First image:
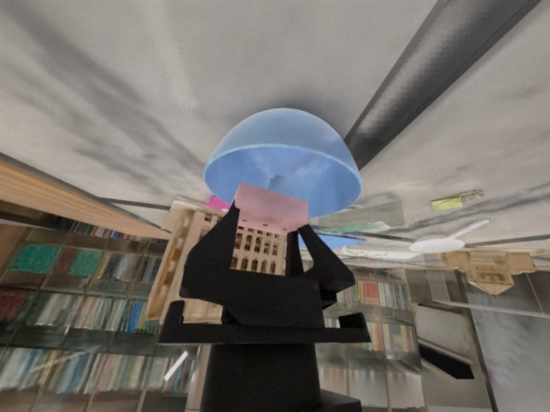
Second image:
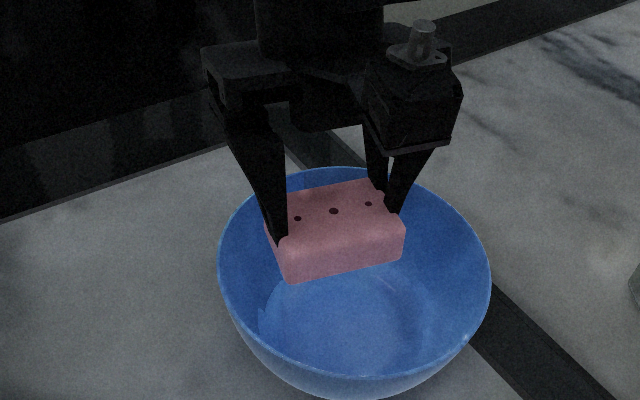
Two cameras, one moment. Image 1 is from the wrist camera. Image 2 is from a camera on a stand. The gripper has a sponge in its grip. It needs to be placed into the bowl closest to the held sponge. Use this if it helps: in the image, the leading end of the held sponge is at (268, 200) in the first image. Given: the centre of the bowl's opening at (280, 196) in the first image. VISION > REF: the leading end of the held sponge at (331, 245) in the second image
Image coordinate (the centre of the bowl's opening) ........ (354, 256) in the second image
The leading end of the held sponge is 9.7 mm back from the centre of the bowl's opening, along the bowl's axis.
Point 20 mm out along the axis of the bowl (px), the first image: (278, 214)
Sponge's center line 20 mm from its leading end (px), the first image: (265, 220)
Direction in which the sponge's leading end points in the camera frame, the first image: [0.10, -0.90, 0.42]
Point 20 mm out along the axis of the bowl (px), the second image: (358, 231)
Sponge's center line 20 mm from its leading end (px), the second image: (333, 217)
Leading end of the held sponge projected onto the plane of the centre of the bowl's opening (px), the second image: (329, 257)
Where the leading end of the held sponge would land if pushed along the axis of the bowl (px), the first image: (269, 191)
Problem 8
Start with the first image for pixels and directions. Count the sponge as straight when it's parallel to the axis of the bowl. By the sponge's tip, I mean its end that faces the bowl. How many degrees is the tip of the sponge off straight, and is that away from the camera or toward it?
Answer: 4°, away from the camera
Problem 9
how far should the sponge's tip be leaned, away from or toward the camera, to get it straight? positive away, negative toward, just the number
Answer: -4°
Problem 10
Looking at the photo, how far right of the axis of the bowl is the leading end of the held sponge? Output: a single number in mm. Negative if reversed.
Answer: -11
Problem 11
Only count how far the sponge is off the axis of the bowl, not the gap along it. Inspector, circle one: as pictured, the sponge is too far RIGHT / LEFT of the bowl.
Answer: Left
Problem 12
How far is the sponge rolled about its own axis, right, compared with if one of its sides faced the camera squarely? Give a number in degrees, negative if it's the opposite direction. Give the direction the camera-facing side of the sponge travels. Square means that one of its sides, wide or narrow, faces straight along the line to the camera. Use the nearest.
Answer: 17
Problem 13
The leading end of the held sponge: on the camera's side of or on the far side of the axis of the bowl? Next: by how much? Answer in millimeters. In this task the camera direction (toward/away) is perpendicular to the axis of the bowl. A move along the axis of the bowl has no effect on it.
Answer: Camera's side, 7 mm
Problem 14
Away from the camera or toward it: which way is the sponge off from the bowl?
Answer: toward
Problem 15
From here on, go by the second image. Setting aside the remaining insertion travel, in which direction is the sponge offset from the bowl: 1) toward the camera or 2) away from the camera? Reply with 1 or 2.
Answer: 1
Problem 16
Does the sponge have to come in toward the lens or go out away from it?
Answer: out
